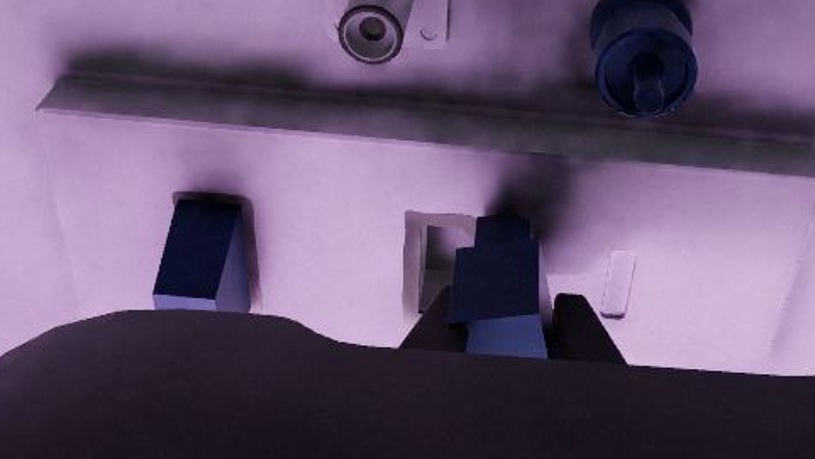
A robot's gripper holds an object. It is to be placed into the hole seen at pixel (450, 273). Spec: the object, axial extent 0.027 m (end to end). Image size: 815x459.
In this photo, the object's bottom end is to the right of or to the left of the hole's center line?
right

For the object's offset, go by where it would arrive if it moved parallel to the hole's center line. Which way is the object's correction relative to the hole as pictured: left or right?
Left

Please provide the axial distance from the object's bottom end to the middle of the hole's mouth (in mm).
2.0

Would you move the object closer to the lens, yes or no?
No

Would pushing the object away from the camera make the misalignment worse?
No

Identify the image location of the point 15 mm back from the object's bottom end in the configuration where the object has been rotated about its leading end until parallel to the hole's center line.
(507, 321)

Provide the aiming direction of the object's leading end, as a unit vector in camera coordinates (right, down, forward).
[0.02, -0.59, 0.81]

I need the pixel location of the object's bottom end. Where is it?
(511, 256)

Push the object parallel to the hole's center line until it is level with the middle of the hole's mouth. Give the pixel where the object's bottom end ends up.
(511, 248)
